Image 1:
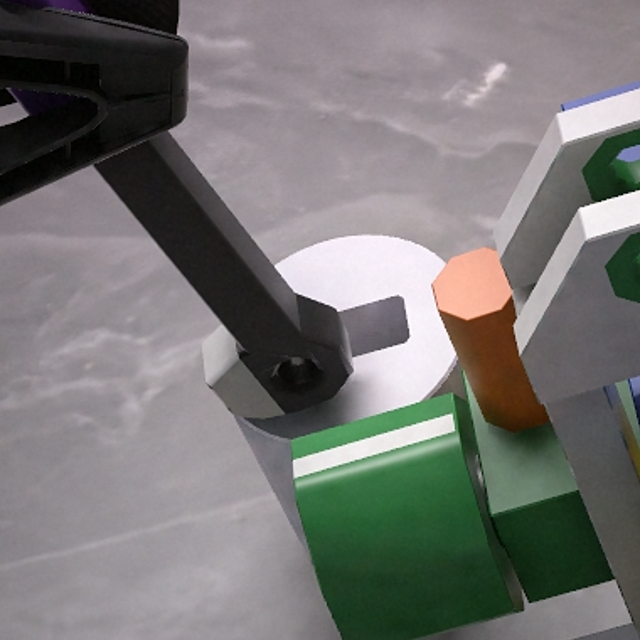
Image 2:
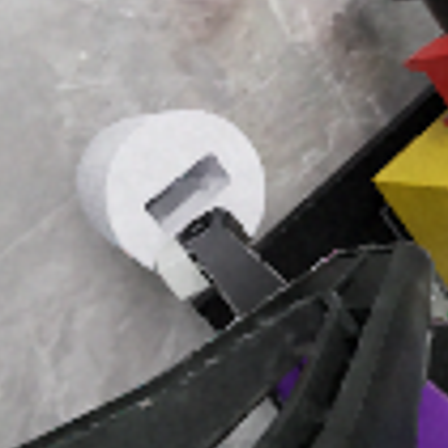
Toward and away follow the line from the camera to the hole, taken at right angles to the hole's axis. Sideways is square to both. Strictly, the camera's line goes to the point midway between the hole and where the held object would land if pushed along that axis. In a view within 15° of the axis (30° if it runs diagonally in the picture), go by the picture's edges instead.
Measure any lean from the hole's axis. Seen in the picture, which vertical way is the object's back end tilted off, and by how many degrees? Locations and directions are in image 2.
Down, 8°

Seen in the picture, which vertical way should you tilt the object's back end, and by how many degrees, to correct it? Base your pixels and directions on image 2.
Up, 8°

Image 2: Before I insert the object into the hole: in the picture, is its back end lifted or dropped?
Dropped

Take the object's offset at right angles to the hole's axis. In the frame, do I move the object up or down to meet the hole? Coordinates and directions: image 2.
up

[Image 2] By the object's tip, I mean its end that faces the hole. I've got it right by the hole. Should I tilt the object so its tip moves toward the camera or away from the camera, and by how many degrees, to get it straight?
Tip toward the camera, 5°

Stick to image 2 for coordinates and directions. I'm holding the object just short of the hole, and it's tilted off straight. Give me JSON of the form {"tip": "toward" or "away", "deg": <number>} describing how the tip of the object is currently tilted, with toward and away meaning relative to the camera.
{"tip": "away", "deg": 5}

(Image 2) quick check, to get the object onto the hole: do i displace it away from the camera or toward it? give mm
toward the camera, 5.3 mm

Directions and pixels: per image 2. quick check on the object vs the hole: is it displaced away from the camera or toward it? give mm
away from the camera, 5.3 mm
